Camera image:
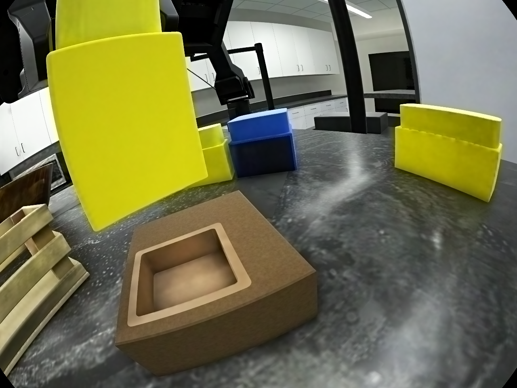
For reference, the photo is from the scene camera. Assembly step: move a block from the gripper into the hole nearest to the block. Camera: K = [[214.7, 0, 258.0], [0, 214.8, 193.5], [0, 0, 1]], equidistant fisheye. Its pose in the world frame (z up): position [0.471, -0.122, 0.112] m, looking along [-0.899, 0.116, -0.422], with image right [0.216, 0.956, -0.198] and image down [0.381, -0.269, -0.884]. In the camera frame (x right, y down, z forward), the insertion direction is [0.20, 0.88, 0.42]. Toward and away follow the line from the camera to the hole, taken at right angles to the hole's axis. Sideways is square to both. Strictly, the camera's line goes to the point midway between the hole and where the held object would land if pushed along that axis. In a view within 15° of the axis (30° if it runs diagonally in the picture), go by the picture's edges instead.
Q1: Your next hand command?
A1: Tilt the block's back end 2.9 degrees left and 2.2 degrees away from the camera, pivoting on its lower end. Turn it 24.6 degrees clockwise, as seen from its back end. Shift the block 4 mm away from the camera. Then guide it straight in.
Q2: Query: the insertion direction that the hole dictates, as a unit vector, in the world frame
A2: [0.00, 0.00, -1.00]
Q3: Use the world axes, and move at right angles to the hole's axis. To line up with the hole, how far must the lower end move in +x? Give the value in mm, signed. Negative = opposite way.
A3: -4
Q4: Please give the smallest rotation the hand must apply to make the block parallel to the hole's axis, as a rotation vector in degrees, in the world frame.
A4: [4, -1, 0]
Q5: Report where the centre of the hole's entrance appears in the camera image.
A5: (179, 266)
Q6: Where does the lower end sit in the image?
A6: (138, 189)
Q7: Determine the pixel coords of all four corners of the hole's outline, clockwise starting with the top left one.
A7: (141, 254), (214, 227), (239, 281), (135, 317)
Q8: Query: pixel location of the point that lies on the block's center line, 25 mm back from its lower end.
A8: (114, 104)
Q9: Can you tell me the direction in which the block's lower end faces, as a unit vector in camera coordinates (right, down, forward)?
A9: [0.14, 0.89, 0.43]
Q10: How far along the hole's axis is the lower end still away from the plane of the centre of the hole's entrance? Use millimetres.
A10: 34 mm
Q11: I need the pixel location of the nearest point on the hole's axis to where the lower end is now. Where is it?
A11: (140, 184)
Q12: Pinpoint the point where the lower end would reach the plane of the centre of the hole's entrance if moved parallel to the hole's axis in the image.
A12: (179, 273)
